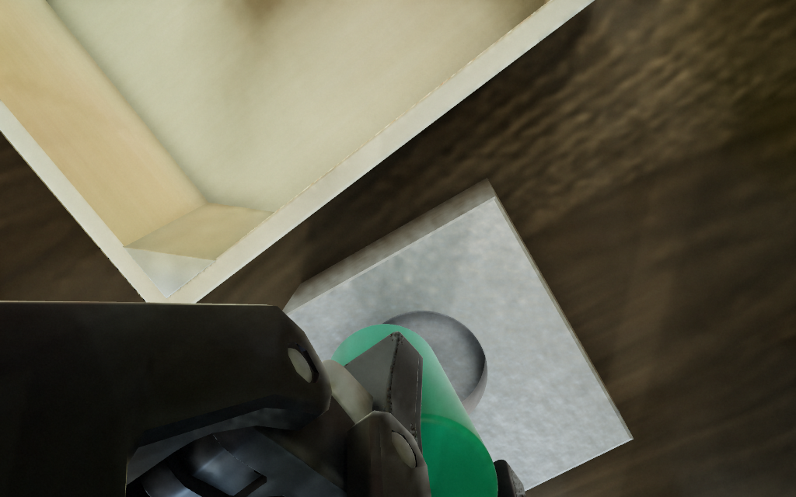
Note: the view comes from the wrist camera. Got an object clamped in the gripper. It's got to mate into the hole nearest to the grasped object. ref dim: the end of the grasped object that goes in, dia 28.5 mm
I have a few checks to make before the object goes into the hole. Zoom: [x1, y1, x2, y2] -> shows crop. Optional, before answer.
[210, 167, 540, 497]
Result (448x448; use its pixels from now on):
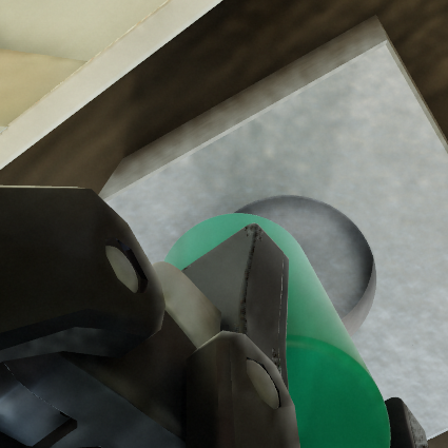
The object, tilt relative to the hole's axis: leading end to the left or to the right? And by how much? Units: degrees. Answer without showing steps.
left, 9°
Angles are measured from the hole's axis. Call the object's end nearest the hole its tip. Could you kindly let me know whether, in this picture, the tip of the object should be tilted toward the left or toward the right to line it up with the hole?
The tip should be tilted toward the right.
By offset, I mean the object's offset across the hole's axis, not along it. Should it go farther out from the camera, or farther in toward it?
Farther out from the camera, 1.0 mm.
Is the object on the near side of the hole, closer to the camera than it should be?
Yes
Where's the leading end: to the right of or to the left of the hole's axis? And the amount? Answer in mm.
left, 9.8 mm
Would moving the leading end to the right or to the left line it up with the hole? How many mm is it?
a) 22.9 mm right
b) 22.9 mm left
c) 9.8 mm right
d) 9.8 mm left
c
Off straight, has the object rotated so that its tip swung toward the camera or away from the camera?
Away from the camera
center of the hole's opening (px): (288, 279)
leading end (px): (234, 287)
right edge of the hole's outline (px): (376, 291)
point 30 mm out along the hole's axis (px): (283, 353)
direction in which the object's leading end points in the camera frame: [-0.10, -0.14, 0.98]
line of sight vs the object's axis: 19°
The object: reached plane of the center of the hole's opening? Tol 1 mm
no
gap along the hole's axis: 9.2 mm
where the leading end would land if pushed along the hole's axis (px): (238, 268)
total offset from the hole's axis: 9.8 mm
